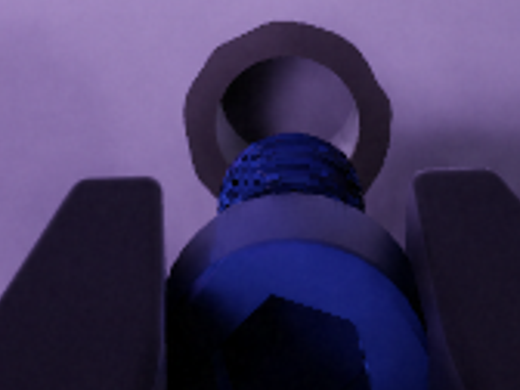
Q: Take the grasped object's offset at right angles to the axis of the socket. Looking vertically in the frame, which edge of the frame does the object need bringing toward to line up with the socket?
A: The top edge

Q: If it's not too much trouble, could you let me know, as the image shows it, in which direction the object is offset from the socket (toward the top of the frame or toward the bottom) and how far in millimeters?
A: Toward the bottom of the frame, 2 mm

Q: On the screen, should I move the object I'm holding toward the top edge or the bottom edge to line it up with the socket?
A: top
